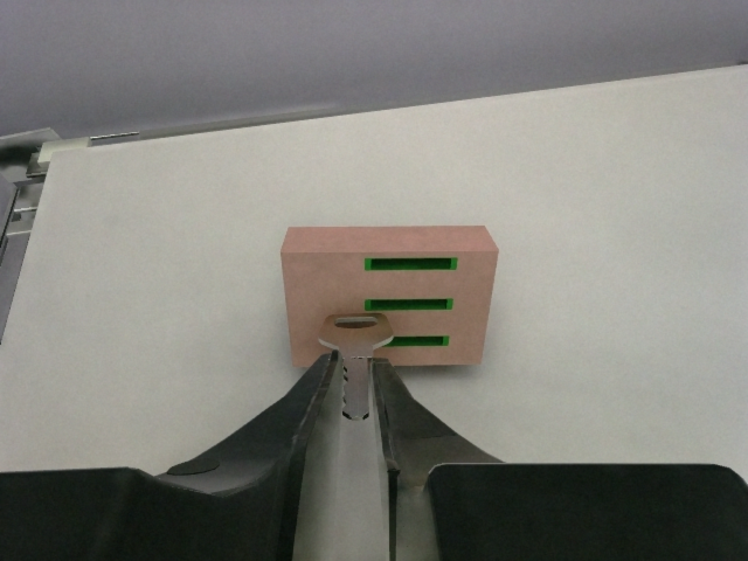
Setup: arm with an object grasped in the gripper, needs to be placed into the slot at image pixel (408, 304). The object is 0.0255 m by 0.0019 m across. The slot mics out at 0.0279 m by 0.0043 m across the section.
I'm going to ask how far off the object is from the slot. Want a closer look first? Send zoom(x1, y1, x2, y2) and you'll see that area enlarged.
zoom(200, 180, 480, 460)
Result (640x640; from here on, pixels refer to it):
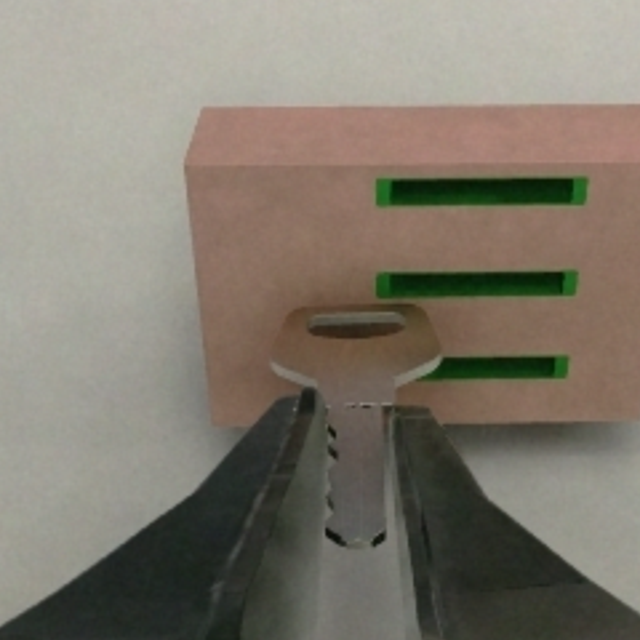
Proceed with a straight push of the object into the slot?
Not yet. Move the object 19 mm to the right and 1 mm toward the viewer. Then slide it straight in.
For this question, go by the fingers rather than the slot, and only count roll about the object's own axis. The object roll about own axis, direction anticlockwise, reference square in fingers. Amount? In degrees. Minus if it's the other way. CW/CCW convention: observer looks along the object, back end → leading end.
-1
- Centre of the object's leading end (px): x=356, y=309
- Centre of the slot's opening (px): x=477, y=284
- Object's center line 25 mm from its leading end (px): x=355, y=408
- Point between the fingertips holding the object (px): x=353, y=394
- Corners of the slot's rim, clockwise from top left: x=390, y=274, x=564, y=272, x=562, y=294, x=390, y=296
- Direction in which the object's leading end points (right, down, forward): [-0.03, -0.48, 0.88]
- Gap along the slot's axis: 3 mm
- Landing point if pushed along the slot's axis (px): x=356, y=298
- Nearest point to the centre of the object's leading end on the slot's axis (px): x=478, y=294
